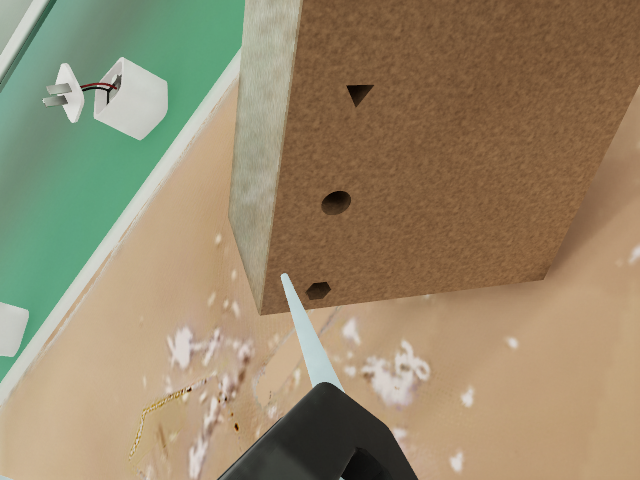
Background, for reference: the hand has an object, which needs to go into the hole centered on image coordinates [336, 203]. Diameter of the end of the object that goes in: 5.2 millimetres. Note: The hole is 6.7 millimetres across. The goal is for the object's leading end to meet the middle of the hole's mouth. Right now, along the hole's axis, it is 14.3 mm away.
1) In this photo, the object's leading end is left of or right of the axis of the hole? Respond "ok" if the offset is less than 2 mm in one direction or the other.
left

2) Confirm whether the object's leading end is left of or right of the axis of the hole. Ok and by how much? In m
0.0157 m left

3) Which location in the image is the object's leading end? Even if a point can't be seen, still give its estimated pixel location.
(284, 275)

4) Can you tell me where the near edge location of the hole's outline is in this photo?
(332, 192)

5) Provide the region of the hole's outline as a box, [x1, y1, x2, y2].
[321, 190, 351, 215]

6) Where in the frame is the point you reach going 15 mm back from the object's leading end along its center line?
(305, 331)

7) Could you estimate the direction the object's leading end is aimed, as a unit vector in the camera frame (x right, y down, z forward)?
[-0.30, -0.65, 0.70]

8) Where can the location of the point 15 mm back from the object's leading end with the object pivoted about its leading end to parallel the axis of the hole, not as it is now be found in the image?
(305, 332)

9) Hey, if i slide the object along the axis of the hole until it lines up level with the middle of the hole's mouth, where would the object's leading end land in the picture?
(266, 228)

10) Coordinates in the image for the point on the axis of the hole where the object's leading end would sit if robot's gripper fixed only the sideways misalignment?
(358, 248)

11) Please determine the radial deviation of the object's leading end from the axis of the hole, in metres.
0.0157
